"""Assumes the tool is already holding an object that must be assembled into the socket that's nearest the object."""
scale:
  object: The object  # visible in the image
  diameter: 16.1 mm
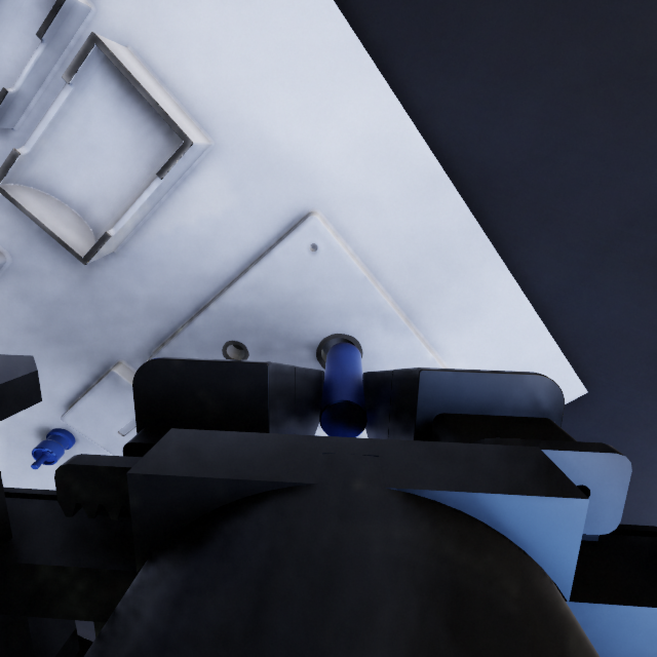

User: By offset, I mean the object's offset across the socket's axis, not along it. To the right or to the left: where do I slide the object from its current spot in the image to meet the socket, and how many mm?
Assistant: To the left, 2.0 mm

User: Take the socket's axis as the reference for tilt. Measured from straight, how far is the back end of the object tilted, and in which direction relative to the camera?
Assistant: 6°, toward the camera

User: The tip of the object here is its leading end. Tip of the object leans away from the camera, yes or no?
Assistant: Yes
